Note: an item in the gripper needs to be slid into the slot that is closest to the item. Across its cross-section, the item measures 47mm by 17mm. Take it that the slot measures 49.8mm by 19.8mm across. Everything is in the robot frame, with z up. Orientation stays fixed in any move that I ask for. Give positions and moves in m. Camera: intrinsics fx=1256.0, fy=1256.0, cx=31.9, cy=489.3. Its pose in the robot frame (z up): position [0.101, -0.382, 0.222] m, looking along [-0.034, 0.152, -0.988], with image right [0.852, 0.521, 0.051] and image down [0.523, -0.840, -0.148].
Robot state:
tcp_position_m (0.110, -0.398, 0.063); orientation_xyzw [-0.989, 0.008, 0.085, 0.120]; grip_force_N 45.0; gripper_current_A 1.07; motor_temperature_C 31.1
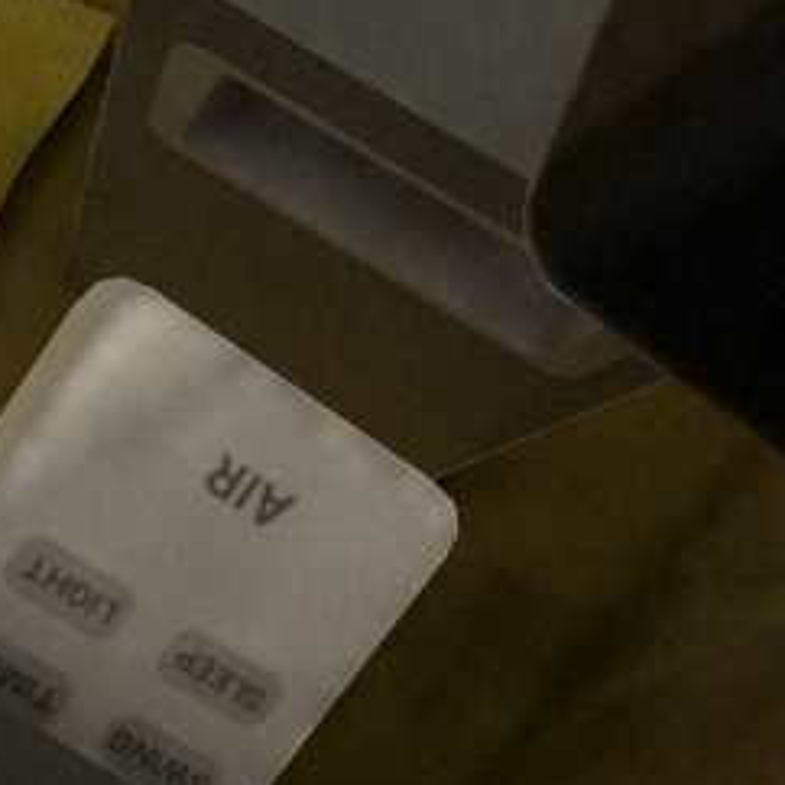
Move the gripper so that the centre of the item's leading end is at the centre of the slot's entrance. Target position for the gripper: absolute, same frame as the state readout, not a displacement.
(0.110, -0.376, 0.063)

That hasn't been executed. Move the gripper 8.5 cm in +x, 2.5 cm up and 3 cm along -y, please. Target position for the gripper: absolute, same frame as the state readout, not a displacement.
(0.195, -0.428, 0.088)

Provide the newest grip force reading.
45.0 N
